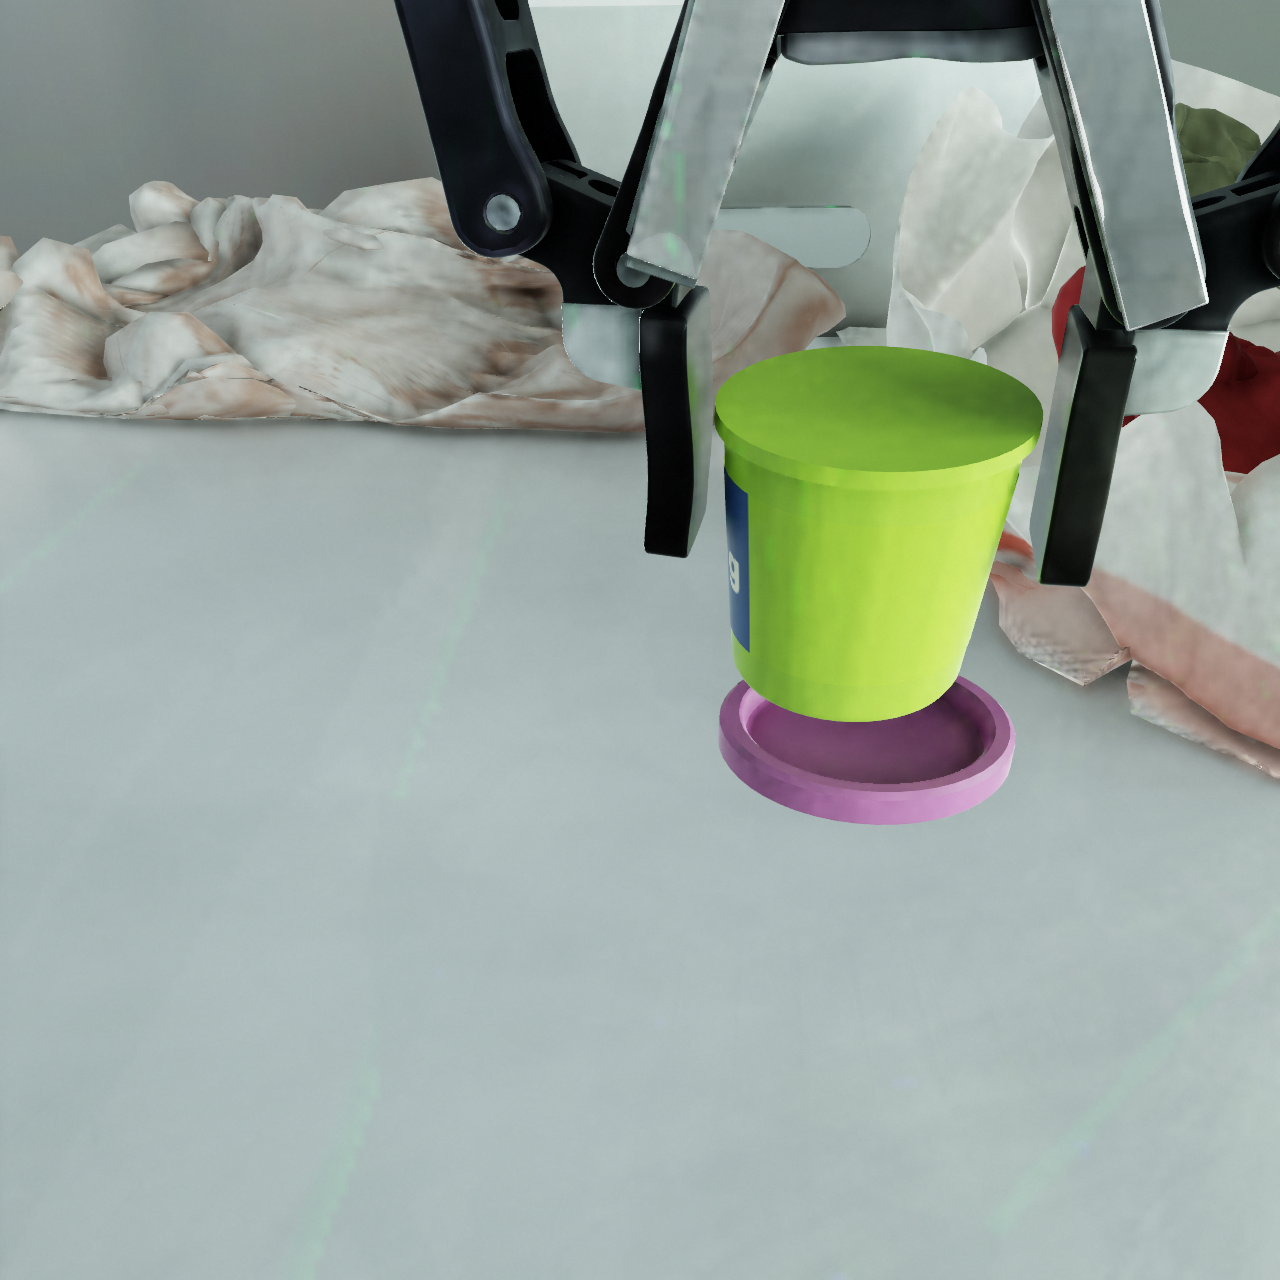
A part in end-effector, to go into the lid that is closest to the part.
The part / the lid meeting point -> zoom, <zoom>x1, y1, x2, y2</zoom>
<zoom>460, 340, 1120, 1000</zoom>
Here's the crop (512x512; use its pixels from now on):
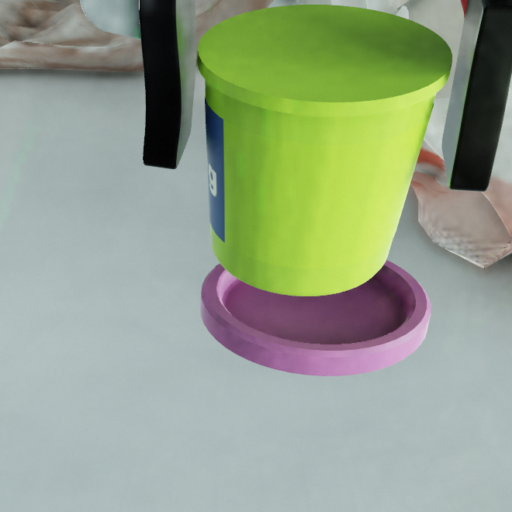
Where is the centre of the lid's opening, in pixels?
(314, 291)
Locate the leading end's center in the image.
(298, 247)
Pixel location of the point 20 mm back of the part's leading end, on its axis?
(304, 168)
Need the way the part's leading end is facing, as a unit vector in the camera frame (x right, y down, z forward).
[0.03, 0.82, 0.57]
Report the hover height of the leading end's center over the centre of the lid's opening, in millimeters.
13.1
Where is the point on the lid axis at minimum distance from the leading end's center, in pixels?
(318, 240)
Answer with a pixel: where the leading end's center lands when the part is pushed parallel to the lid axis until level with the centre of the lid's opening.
(294, 298)
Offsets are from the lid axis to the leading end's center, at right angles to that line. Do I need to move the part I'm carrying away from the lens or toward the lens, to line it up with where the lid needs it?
I need to move it away from the lens.
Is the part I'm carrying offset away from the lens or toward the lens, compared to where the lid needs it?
It's offset toward the lens.
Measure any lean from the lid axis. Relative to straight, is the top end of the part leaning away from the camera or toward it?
It leans 6 degrees toward the camera.
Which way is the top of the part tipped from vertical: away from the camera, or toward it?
toward
